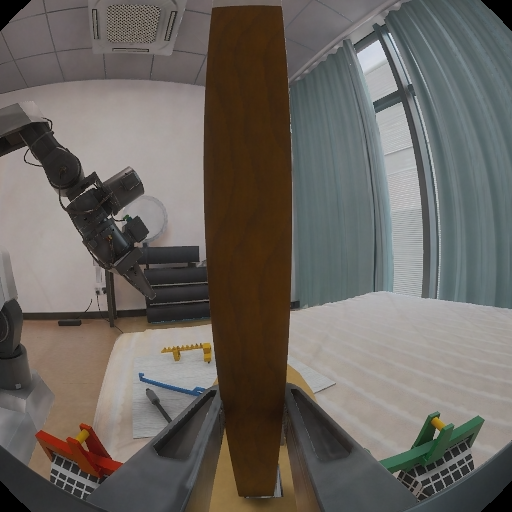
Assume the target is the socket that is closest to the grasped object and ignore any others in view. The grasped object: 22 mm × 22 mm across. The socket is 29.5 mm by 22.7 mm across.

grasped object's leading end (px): (256, 483)
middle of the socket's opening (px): (263, 480)
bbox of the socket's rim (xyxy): [244, 463, 283, 498]
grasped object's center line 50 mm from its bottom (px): (254, 450)
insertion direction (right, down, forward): [0.03, 1.00, 0.03]
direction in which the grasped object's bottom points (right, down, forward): [0.01, 0.98, 0.21]
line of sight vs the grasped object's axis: 22°
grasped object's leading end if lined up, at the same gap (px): (263, 478)
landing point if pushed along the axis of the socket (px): (256, 486)
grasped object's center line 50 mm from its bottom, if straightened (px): (253, 438)

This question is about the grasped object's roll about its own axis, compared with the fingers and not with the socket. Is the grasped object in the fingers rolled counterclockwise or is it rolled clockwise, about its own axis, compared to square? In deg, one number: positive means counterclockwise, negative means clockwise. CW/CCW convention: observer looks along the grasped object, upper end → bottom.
0

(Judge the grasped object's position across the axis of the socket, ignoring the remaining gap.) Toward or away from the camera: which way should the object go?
Away from the camera

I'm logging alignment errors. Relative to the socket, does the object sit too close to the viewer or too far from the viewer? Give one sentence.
It sits too close to the viewer.

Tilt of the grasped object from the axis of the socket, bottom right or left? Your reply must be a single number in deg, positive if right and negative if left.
-1

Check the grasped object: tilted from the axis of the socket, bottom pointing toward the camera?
no

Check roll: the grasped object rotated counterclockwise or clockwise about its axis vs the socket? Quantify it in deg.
0°

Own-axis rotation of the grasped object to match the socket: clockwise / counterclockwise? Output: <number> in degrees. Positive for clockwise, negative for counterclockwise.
0
